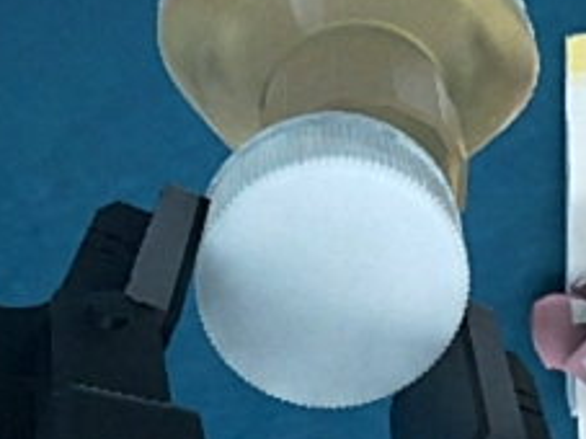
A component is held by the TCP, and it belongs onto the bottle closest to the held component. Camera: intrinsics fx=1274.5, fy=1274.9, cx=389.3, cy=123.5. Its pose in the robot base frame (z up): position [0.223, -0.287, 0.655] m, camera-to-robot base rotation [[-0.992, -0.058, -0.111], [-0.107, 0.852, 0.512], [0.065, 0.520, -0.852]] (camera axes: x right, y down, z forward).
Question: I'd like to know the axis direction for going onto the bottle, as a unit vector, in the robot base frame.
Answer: [0.00, 0.00, -1.00]

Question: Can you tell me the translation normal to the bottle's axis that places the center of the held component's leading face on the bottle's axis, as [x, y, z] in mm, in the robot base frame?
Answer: [-5.2, -1.8, 0.0]

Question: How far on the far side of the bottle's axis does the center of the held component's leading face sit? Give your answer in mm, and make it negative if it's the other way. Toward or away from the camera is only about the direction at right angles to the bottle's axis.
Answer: 1.0

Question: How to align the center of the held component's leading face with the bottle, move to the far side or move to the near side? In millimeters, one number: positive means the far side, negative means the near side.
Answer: -1.0

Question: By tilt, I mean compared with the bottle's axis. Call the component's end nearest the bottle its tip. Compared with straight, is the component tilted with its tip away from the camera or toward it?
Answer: It's tilted with its tip away from the camera.

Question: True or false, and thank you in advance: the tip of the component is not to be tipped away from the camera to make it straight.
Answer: True

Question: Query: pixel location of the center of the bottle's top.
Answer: (363, 187)

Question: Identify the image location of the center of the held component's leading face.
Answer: (329, 237)

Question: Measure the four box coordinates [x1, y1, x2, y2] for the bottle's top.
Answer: [257, 97, 468, 270]

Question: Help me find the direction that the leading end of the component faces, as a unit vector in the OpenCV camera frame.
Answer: [-0.06, -0.28, 0.96]

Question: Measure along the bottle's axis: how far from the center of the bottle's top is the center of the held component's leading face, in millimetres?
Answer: 10.7 mm

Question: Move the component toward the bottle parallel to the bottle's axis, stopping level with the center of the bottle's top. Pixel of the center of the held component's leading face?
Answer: (328, 195)
